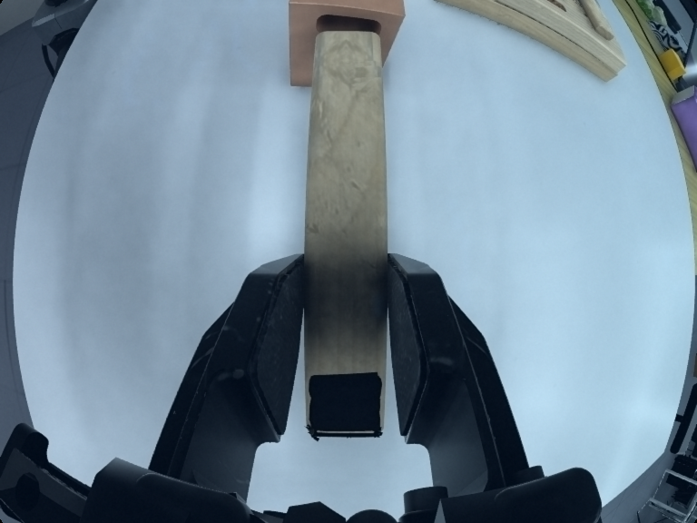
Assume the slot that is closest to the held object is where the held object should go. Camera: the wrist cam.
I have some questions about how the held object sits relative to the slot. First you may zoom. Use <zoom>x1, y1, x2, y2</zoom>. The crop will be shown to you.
<zoom>150, 0, 460, 310</zoom>
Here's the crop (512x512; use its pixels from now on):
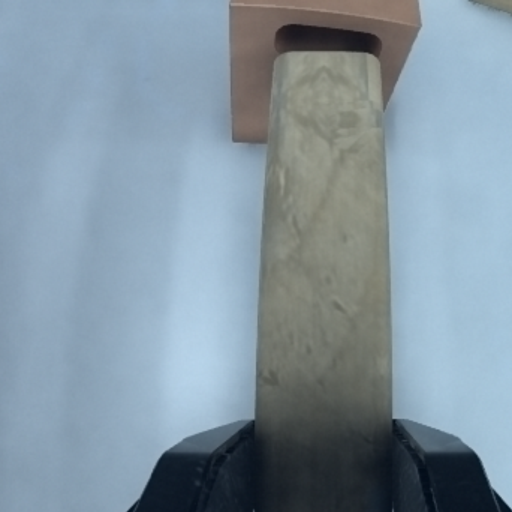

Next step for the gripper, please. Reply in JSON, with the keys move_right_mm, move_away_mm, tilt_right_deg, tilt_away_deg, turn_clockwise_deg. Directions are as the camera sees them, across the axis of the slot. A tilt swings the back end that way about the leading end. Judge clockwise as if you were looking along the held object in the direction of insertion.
{"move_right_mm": 0.1, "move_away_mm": 0.2, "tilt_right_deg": -1, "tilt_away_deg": 0, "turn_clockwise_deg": 8}

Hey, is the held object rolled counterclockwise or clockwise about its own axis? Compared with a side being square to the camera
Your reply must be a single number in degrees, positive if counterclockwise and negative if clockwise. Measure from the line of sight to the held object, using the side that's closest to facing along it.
0
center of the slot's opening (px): (328, 44)
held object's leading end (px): (327, 64)
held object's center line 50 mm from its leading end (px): (324, 246)
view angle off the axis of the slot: 42 degrees
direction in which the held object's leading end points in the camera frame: [0.01, -1.00, 0.05]
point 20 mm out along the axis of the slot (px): (325, 101)
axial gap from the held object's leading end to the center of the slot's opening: 7.7 mm
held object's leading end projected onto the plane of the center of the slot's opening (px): (327, 44)
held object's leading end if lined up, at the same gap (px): (327, 64)
